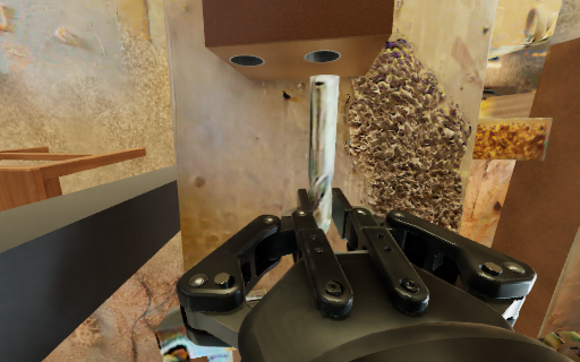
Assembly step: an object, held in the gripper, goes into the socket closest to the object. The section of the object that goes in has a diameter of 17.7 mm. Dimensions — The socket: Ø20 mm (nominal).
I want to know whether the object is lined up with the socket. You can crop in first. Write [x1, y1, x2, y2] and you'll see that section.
[220, 0, 380, 160]
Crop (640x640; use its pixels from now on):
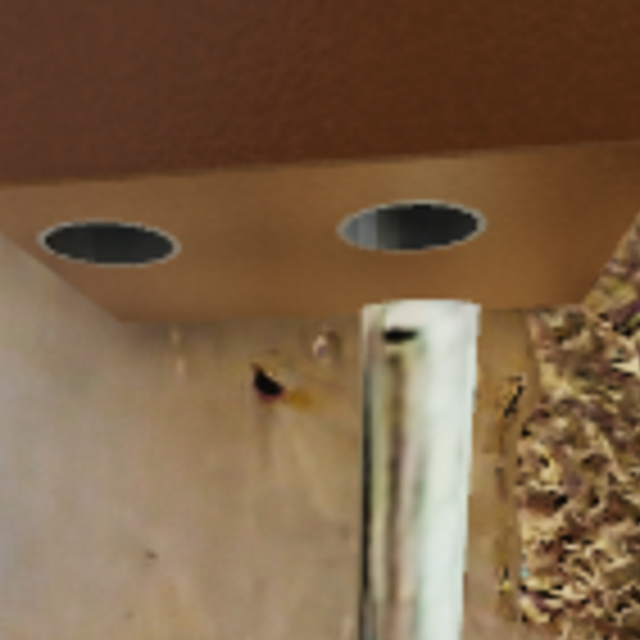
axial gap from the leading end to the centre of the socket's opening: 11 mm
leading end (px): x=420, y=308
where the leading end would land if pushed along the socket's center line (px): x=421, y=229
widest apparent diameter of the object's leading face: 116 px
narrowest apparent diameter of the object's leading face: 16 px
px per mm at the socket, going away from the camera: 2.2

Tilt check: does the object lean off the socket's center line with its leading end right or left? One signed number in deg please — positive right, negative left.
1
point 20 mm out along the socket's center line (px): x=407, y=367
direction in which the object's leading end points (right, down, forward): [0.00, -0.96, -0.30]

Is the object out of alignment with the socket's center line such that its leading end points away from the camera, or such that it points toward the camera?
toward

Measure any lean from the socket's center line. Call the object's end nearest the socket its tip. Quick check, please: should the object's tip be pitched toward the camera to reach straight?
No
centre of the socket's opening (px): x=410, y=228
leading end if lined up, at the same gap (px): x=409, y=307
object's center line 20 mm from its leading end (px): x=414, y=443
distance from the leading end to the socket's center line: 2 mm
